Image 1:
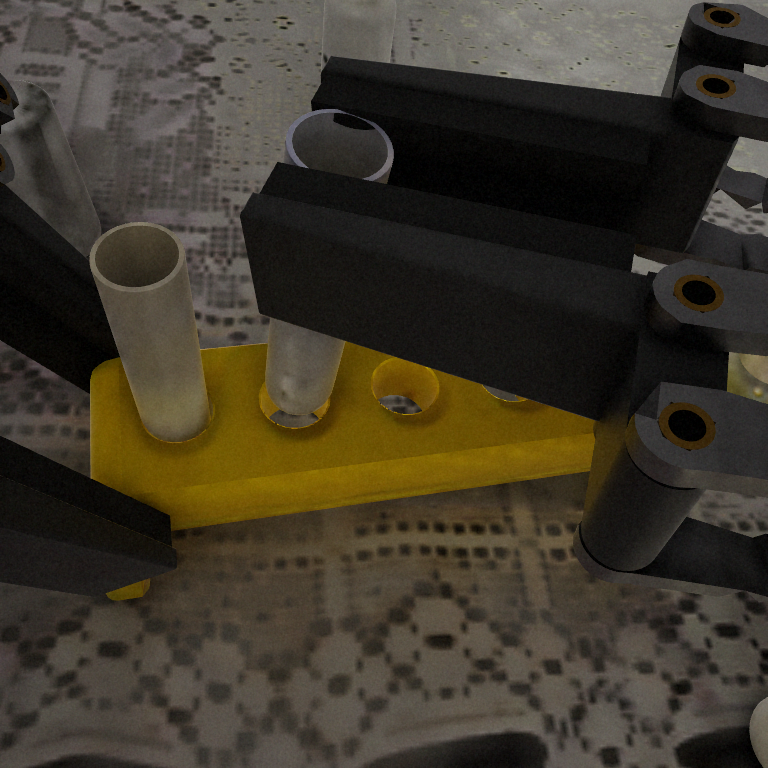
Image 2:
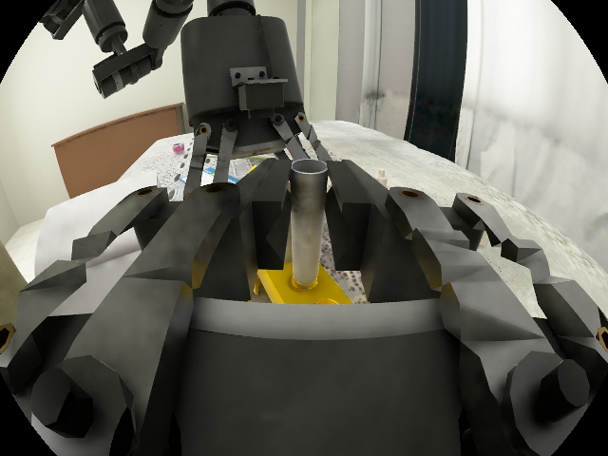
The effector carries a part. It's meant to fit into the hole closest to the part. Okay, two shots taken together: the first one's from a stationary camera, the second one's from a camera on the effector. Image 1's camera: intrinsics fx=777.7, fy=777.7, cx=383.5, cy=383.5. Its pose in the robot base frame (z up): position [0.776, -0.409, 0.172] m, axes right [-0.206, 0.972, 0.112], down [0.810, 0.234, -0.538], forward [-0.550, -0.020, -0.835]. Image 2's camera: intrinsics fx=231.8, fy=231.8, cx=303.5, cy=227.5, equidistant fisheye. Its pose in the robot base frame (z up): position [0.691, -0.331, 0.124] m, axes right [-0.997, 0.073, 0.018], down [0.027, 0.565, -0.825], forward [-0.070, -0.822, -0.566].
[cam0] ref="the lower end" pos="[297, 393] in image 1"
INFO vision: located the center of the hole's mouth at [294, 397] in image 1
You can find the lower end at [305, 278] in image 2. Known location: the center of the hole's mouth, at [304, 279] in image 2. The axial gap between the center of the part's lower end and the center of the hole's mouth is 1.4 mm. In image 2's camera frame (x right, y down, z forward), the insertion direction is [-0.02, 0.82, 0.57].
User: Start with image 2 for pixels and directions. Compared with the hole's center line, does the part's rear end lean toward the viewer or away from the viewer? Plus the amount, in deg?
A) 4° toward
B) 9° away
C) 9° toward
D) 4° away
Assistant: A
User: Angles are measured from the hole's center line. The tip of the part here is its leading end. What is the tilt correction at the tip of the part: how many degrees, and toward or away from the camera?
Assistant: 4° toward the camera
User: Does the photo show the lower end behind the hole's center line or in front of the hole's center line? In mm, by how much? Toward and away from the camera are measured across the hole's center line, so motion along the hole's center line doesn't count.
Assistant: 0.5 mm in front
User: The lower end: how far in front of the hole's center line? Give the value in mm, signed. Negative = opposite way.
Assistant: 0.5
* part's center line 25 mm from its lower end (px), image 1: [307, 333]
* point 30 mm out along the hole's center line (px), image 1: [297, 321]
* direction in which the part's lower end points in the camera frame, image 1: [-0.18, 0.52, 0.84]
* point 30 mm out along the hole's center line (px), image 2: [305, 243]
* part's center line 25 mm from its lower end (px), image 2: [306, 250]
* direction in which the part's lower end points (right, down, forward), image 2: [-0.02, 0.78, 0.62]
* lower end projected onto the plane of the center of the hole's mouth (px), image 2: [305, 280]
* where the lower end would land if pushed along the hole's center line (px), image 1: [297, 396]
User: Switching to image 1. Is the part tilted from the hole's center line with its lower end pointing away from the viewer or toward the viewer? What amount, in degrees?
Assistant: 1° away
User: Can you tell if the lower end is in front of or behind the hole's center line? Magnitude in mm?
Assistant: 0.2 mm behind
